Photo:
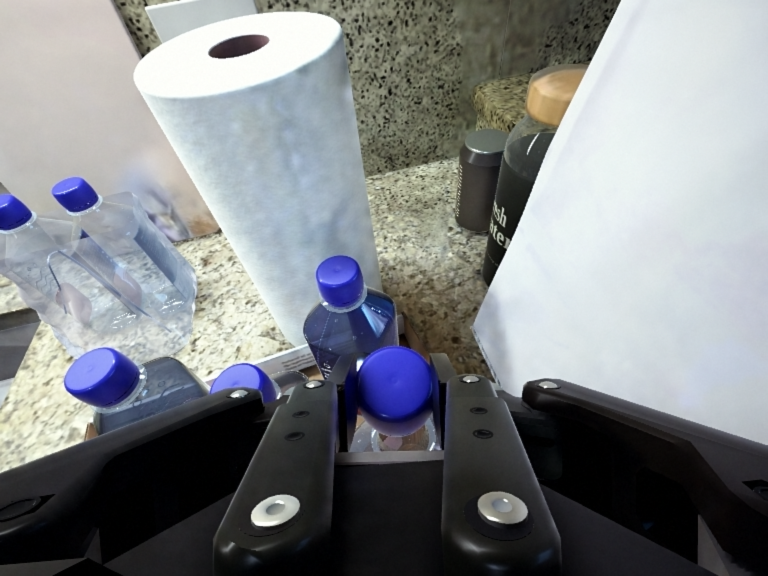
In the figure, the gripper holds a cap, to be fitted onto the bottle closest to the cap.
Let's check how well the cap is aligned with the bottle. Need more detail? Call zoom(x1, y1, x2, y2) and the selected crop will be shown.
zoom(320, 310, 480, 470)
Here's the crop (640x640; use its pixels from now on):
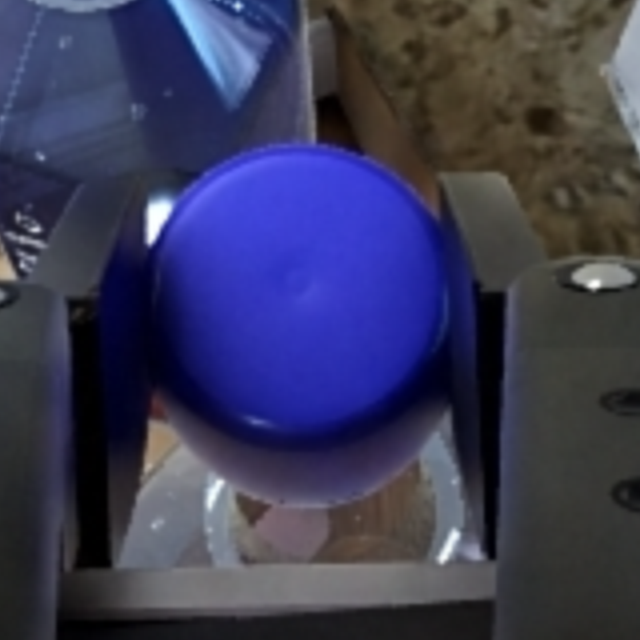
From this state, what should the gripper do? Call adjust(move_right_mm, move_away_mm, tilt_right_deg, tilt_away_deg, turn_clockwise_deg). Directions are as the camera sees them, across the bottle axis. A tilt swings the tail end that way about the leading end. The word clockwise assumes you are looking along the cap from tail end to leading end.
adjust(0.1, 0.0, -1, 4, 0)
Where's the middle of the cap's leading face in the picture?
[305, 360]
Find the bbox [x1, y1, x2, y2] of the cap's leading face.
[163, 226, 449, 510]
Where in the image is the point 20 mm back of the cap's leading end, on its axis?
[298, 288]
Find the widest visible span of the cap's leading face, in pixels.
287 px
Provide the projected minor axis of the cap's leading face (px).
284 px
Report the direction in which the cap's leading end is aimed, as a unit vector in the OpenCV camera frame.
[0.06, 0.58, 0.81]
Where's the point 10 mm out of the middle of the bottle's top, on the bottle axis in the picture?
[318, 428]
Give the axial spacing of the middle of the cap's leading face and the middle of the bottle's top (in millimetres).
30.0 mm
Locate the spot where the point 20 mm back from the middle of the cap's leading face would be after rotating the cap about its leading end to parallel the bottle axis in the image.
[291, 275]
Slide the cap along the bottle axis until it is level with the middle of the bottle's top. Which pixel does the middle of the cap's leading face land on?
[323, 458]
